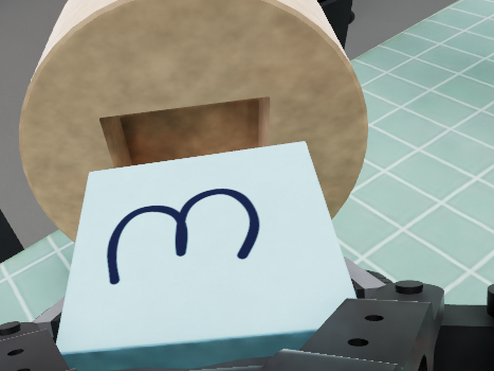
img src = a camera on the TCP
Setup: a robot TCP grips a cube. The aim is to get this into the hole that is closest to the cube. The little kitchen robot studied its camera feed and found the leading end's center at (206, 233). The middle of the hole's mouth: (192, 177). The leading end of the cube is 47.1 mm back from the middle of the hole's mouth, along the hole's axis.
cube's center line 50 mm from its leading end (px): (214, 351)
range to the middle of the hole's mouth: 20.5 cm
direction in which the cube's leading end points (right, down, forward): [-0.01, -0.78, 0.62]
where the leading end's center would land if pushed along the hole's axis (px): (202, 157)
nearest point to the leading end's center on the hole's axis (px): (194, 253)
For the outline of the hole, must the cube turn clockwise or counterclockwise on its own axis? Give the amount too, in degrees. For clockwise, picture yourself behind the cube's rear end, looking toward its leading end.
clockwise, 1.7°
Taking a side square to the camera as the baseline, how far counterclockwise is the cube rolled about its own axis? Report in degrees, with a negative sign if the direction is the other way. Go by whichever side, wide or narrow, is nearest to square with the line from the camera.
3.9
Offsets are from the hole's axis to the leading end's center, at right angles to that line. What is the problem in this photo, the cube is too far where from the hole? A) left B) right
B
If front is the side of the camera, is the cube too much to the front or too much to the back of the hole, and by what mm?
Too much to the front, 11.0 mm.
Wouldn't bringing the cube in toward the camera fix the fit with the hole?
No
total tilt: 0.5°
